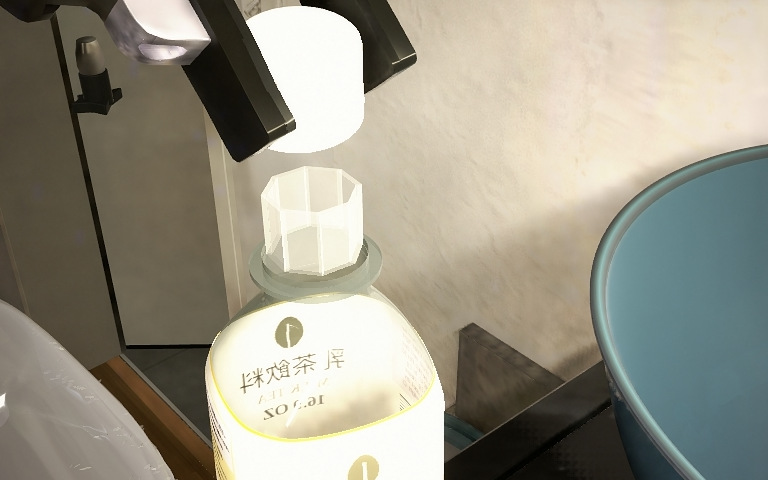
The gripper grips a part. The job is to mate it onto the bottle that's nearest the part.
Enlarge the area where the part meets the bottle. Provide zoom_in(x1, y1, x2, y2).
zoom_in(150, 0, 450, 300)
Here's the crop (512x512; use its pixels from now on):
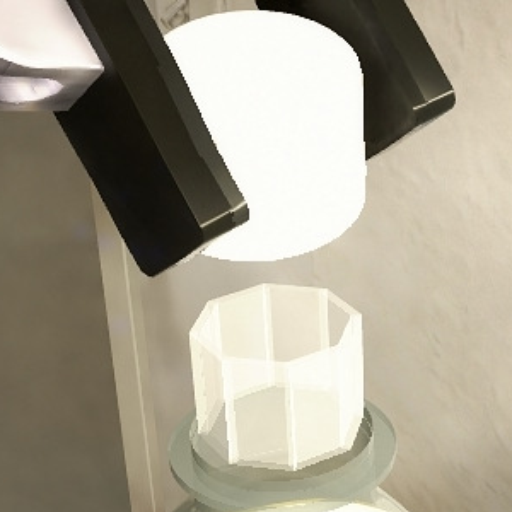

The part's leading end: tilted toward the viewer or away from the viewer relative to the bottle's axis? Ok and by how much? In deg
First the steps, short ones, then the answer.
Leading end at [256, 192]
10 mm back along its center line: [252, 130]
If it were straight, that would be at [252, 122]
The difference has a component of 6.2 px toward the viewer
At about 3.05 px/mm, that's 6.2 / 3.05 = 2.0 mm
Its rear end leans asin(2.0 / 10) = 12° that way, so its leading end points away from the viewer
Answer: Away, 12°

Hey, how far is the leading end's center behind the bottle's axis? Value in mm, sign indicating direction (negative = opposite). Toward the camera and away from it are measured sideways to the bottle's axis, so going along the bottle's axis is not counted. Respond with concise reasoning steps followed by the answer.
Leading end at [256, 192], bottle at [275, 322]
Gap along the axis ≈ 17.9 mm
Pushed straight on, it lands at [262, 308]
Its miss has a component of 14.7 px away from the viewer
Scale that way ≈ 3.57 px/mm
Offset = 14.7 / 3.57 = 4.1 mm
Answer: 4.1
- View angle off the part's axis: 53°
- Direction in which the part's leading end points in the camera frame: [-0.02, 0.71, 0.71]
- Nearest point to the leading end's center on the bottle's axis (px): [269, 205]
